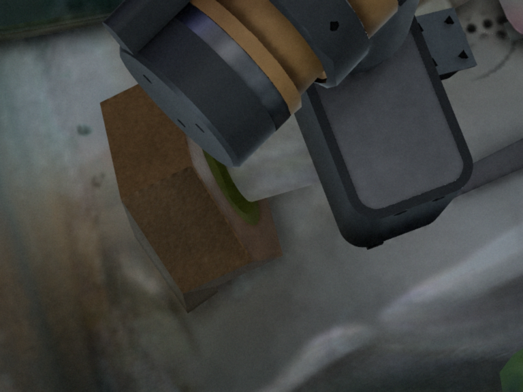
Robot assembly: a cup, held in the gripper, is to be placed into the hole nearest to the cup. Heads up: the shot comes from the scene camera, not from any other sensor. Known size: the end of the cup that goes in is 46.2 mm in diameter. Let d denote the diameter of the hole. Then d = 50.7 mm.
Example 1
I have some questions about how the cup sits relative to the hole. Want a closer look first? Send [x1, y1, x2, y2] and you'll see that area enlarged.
[140, 40, 350, 250]
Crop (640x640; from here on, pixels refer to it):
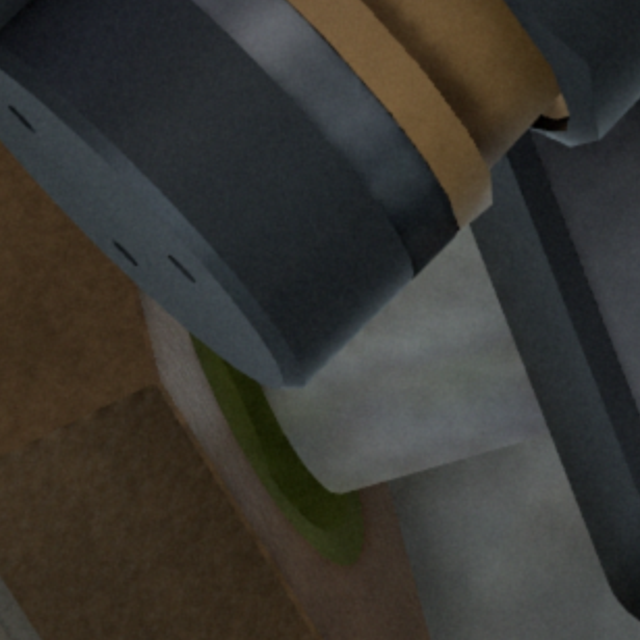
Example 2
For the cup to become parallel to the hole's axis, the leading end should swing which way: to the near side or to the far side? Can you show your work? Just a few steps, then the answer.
If it were straight, the cup would be seen about 75° from end-on
It's seen about 77° from end-on
Its rear end leans 77 - 75 = 2° to the far side, so its leading end points to the near side
So: Far side
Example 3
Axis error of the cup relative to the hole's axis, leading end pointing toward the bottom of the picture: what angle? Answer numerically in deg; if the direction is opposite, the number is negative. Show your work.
Leading end at (283, 362)
30 mm back along its center line: (462, 286)
If it were straight, that would be at (457, 279)
The difference has a component of 8.4 px toward the bottom of the picture
At about 6.64 px/mm, that's 8.4 / 6.64 = 1.3 mm
Its rear end leans asin(1.3 / 30) = 2° that way, so its leading end points toward the top of the picture
So: -2
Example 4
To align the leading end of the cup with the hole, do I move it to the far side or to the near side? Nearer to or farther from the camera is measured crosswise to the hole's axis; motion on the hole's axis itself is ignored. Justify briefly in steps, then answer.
Leading end at (283, 362), hole at (266, 380)
Gap along the axis ≈ 2.9 mm
Pushed straight in, it lands at (266, 370)
Its miss has a component of 4.7 px to the far side
Scale that way ≈ 1.68 px/mm
Offset = 4.7 / 1.68 = 2.8 mm
So: Near side
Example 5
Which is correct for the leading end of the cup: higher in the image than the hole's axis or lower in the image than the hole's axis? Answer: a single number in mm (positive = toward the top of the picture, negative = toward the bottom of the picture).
1.3
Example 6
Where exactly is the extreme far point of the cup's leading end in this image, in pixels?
(311, 348)
